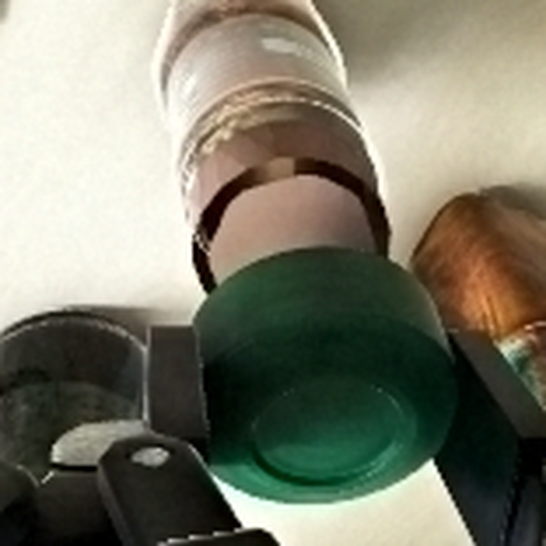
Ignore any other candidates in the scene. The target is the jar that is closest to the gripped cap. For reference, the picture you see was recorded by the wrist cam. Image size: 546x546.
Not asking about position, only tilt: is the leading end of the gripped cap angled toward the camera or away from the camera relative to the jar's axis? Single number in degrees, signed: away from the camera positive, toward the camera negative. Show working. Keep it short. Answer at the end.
If it were straight, the gripped cap would be seen about 36° from end-on
It's seen about 44° from end-on
Its rear end leans 44 - 36 = 8° away from the camera, so its leading end points toward the camera
Answer: -8

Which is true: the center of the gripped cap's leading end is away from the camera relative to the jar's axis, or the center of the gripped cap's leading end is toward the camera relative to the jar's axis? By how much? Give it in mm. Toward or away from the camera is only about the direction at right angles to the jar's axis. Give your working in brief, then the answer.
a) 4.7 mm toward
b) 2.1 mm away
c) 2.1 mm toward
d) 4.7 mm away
Leading end at x=313, y=345, jar at x=292, y=250
Gap along the axis ≈ 26.2 mm
Pushed straight on, it lands at x=292, y=260
Its miss has a component of 10.1 px away from the camera
Scale that way ≈ 4.83 px/mm
Offset = 10.1 / 4.83 = 2.1 mm
Answer: b

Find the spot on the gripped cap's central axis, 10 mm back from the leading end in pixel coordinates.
x=320, y=390

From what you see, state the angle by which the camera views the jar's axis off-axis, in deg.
31°

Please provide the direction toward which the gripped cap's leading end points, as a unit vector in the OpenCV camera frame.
[-0.02, -0.65, 0.76]
